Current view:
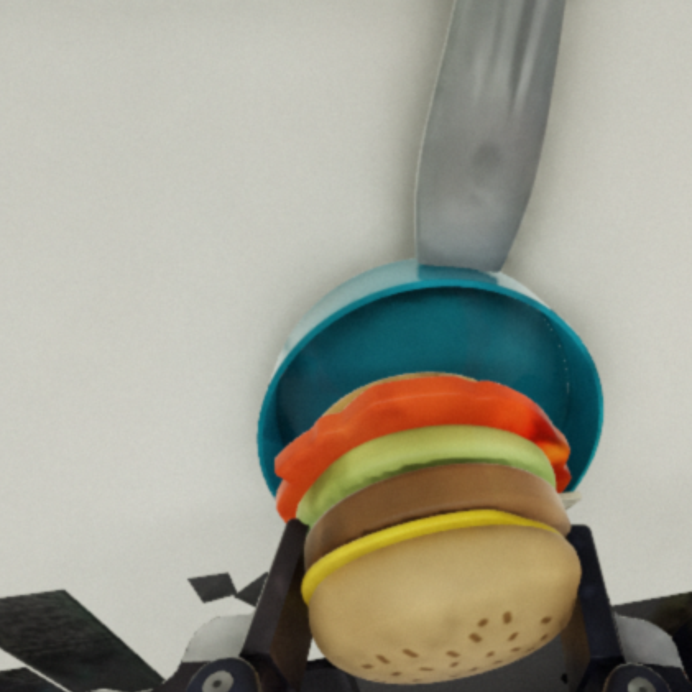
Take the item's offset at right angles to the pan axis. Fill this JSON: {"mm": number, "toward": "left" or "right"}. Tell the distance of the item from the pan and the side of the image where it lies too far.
{"mm": 6.8, "toward": "left"}

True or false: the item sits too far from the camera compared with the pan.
False

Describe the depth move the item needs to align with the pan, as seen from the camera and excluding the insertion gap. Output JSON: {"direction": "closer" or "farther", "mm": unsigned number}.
{"direction": "farther", "mm": 17.4}

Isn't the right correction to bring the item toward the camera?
No

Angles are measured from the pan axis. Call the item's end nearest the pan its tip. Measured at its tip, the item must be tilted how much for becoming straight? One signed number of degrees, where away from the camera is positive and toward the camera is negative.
+14°

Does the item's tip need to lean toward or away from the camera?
It needs to lean away from the camera.
